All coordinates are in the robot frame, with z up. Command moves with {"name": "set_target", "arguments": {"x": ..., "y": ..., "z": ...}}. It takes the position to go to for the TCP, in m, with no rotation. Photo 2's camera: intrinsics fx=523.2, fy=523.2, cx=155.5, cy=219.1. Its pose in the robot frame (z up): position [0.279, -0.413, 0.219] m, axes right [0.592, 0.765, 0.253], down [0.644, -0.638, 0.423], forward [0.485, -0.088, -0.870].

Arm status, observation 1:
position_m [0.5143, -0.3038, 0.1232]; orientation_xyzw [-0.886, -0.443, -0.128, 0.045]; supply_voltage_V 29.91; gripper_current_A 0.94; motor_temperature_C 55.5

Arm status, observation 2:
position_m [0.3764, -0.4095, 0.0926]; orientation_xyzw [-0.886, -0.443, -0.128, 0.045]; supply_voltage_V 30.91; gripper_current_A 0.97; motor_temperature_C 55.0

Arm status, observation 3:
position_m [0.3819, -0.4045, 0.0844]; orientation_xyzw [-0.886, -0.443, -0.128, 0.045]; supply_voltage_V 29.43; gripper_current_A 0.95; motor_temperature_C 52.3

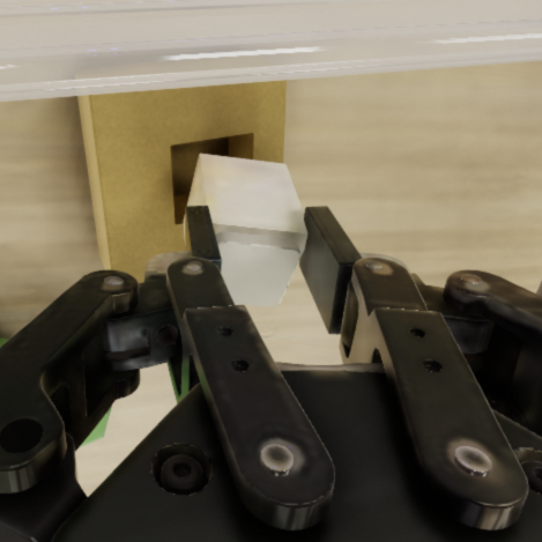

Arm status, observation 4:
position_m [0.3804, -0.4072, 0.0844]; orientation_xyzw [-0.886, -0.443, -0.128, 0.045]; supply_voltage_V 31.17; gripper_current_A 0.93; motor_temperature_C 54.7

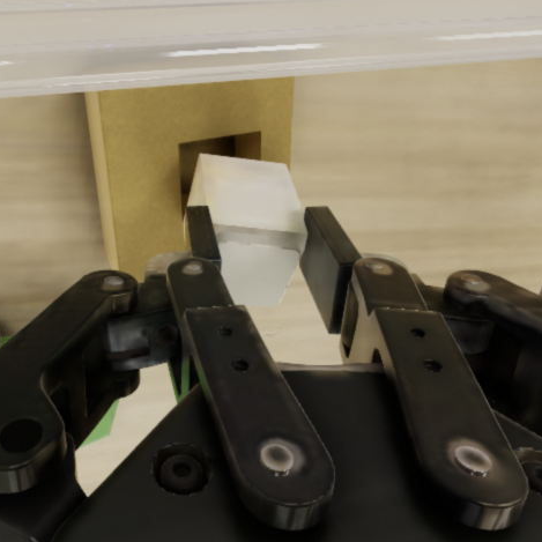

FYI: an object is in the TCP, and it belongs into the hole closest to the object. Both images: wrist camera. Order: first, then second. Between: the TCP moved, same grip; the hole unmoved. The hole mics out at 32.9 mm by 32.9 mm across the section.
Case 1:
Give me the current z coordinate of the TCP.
0.0844 m
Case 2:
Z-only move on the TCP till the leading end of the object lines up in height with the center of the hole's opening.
{"name": "set_target", "arguments": {"x": 0.3804, "y": -0.4072, "z": 0.0747}}
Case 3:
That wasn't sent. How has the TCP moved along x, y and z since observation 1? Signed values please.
[-0.1339, -0.1034, -0.0388]
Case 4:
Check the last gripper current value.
0.93 A
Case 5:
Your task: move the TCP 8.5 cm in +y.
{"name": "set_target", "arguments": {"x": 0.3804, "y": -0.3222, "z": 0.0844}}
